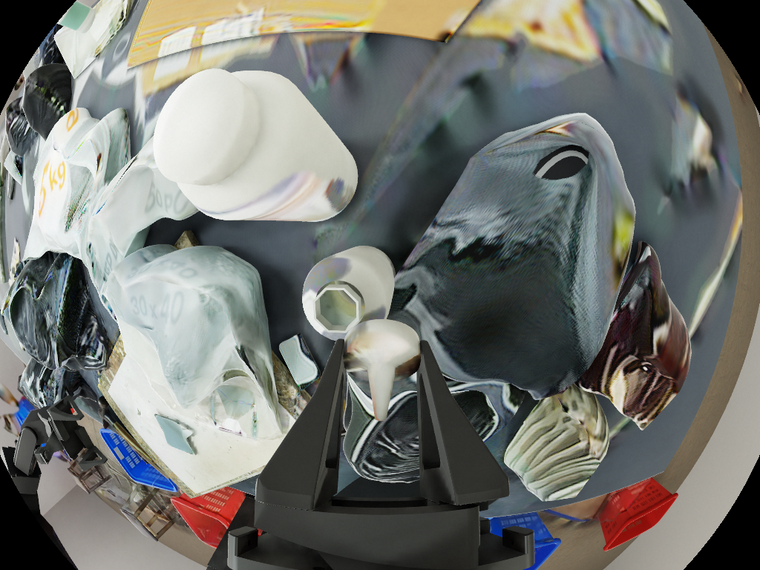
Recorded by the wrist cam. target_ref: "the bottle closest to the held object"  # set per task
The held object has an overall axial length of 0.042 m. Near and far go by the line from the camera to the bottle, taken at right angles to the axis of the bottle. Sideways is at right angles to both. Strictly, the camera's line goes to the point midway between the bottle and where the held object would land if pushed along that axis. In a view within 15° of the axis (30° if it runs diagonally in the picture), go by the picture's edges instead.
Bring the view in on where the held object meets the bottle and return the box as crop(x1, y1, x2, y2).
crop(230, 230, 490, 490)
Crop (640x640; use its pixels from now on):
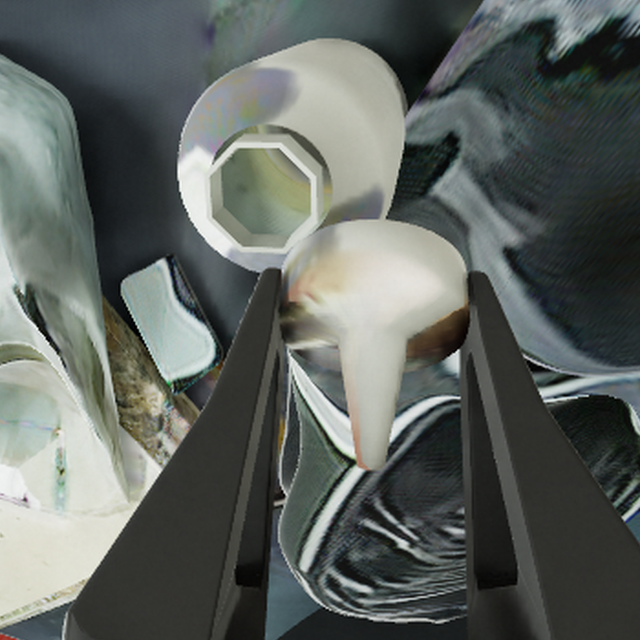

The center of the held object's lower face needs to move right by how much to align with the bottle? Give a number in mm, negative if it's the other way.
-30.8

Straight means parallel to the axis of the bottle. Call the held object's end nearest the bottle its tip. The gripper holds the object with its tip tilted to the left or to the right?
The tip is tilted to the left.

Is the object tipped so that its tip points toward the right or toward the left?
Its tip points toward the left.

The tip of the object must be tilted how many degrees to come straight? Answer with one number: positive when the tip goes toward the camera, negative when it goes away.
-27°

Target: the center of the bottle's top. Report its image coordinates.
(260, 198)

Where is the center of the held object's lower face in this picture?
(374, 276)

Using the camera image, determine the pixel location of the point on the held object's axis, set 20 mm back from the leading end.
(372, 362)

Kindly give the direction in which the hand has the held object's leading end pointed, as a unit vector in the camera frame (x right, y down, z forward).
[0.02, -0.67, 0.74]

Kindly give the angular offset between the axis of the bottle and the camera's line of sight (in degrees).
22

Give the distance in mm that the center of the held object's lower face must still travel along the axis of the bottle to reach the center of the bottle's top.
36.4 mm

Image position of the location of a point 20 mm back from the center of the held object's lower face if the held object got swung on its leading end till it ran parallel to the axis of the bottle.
(365, 320)

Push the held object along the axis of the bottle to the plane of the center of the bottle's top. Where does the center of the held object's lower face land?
(385, 219)

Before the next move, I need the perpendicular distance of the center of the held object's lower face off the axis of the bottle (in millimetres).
32.4

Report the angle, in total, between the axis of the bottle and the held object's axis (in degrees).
31
